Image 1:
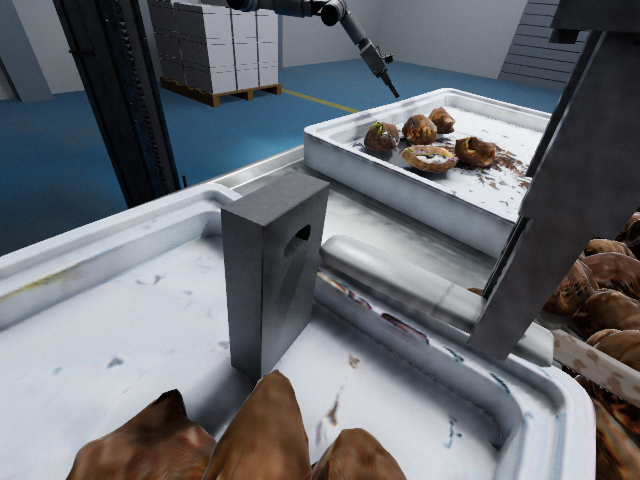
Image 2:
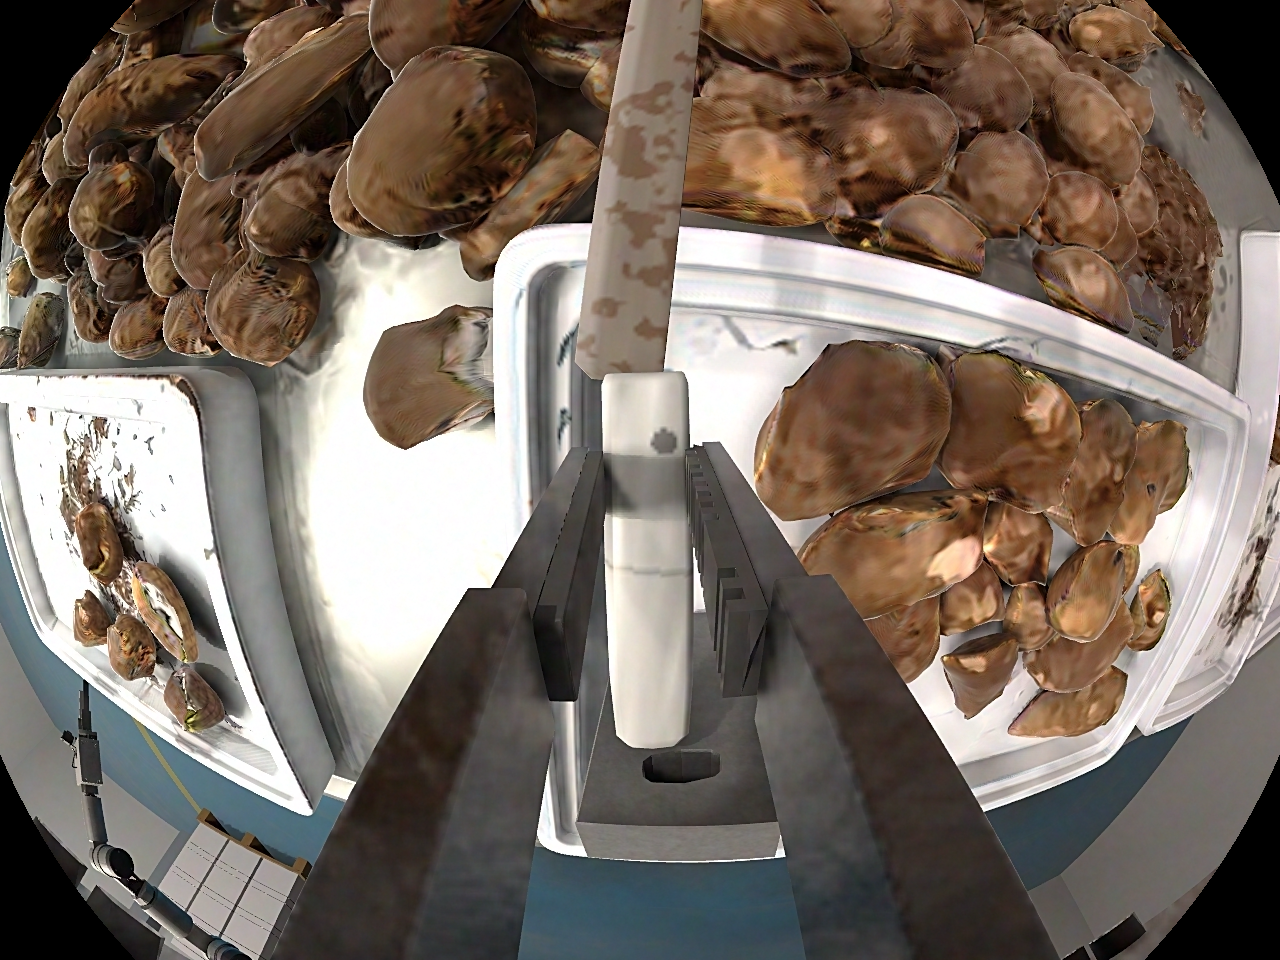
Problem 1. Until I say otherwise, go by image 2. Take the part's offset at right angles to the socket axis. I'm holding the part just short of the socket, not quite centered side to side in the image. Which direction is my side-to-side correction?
Rightward.
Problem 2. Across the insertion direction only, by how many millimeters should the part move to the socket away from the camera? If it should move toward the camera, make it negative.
-1 mm
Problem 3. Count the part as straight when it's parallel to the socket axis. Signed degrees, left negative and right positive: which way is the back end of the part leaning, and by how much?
+4°
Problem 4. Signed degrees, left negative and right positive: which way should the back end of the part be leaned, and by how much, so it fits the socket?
-4°
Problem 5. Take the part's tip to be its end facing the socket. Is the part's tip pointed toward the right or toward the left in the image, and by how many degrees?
Toward the left, 4°
